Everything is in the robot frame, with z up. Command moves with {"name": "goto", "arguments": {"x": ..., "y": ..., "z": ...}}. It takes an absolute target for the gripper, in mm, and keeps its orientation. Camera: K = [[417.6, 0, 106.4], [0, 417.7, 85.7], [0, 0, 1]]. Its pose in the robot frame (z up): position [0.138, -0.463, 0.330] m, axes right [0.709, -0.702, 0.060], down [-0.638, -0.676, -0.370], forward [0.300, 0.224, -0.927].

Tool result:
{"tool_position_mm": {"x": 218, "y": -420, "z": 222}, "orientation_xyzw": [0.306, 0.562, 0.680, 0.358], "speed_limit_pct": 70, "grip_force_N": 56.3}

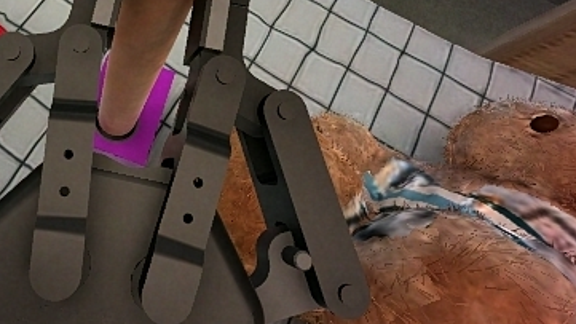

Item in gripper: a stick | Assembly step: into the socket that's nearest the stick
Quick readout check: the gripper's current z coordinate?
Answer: 222 mm
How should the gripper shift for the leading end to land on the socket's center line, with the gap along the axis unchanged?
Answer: {"name": "goto", "arguments": {"x": 218, "y": -420, "z": 222}}
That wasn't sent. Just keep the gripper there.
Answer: {"name": "goto", "arguments": {"x": 218, "y": -420, "z": 222}}
